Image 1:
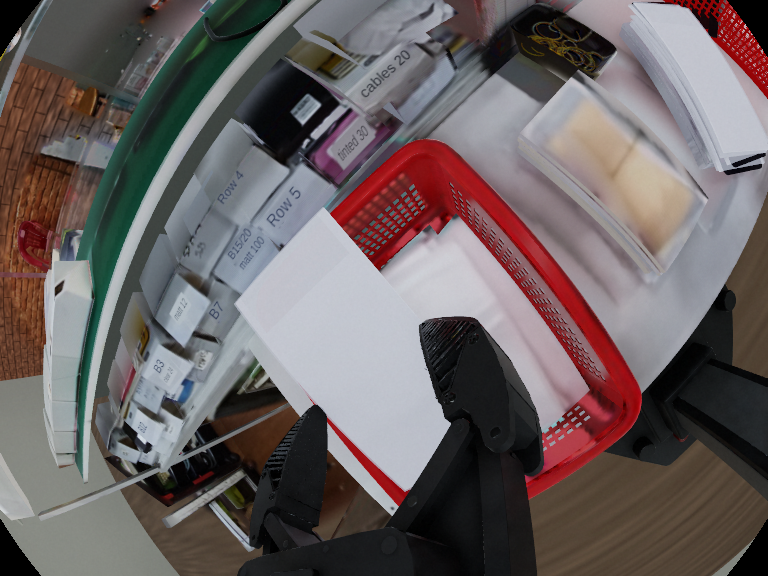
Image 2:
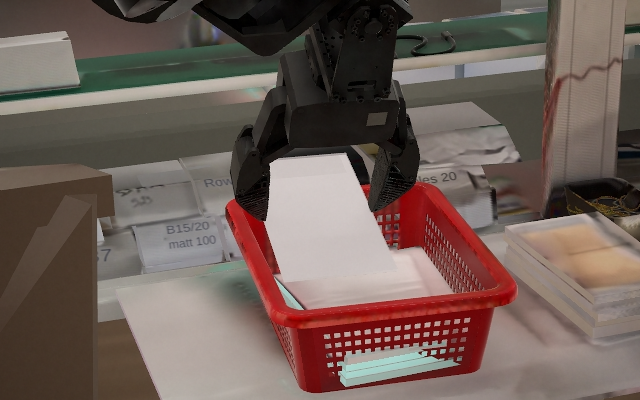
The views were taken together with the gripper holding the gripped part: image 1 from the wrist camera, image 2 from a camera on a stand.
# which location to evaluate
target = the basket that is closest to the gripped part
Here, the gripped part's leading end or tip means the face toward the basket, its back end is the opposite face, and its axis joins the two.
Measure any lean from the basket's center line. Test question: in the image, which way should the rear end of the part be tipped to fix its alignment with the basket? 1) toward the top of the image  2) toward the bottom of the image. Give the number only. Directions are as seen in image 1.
1
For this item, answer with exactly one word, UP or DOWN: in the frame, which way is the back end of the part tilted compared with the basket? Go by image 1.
DOWN
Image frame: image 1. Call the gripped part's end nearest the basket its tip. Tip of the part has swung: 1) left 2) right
1
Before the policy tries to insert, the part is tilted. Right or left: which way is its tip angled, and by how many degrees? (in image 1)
Left, 8 degrees
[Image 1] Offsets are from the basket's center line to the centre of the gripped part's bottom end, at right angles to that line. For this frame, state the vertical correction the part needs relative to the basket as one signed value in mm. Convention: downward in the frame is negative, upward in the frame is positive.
+3 mm
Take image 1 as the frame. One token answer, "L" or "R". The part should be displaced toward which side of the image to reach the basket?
R
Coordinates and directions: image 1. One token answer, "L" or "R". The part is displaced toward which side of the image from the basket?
L
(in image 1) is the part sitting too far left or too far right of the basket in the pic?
too far left
